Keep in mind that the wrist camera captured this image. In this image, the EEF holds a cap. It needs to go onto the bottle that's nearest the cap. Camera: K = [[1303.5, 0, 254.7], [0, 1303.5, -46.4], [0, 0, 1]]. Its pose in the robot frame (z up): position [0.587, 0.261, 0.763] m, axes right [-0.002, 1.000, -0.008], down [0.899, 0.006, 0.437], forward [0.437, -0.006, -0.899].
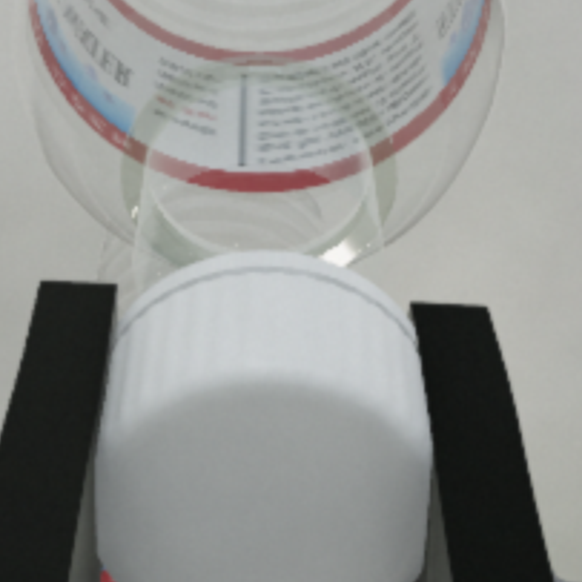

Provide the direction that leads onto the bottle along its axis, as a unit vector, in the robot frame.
[0.00, 0.00, -1.00]

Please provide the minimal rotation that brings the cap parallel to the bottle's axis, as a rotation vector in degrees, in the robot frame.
[0, 5, 0]

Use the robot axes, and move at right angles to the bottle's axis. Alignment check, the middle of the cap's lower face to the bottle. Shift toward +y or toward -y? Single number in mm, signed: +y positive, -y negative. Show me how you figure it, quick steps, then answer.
Move to the right ≈ -0.7 mm, along [0.00, 1.00, 0.00]
Move away from the viewer ≈ -0.1 mm, along [1.00, 0.00, 0.00]
y: -0.7 × 1.0 + -0.1 × 0.0 = -0.7 mm
=> -0.7

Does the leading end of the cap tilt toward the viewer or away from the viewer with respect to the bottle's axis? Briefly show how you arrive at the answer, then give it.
If it were straight, the cap would be seen about 44° from end-on
It's seen about 39° from end-on
Its tail end leans 44 - 39 = 5° toward the viewer, so its leading end points away from the viewer
=> Away

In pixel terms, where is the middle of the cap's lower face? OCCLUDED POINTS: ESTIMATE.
(264, 389)

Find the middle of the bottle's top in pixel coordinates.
(258, 181)

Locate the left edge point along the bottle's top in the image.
(119, 181)

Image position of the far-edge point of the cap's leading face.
(263, 518)

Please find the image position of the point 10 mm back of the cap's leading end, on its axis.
(263, 473)

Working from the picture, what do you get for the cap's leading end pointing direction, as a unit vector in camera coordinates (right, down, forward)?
[0.01, -0.35, 0.94]

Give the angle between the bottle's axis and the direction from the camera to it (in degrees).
36 degrees

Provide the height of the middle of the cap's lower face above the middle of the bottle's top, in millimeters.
29.8 mm

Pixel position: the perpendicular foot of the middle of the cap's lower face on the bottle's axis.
(256, 388)

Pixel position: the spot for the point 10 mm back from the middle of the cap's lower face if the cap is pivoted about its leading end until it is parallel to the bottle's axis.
(264, 482)

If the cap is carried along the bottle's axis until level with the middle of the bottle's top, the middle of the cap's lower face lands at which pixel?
(265, 183)

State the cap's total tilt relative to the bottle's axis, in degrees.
5 degrees
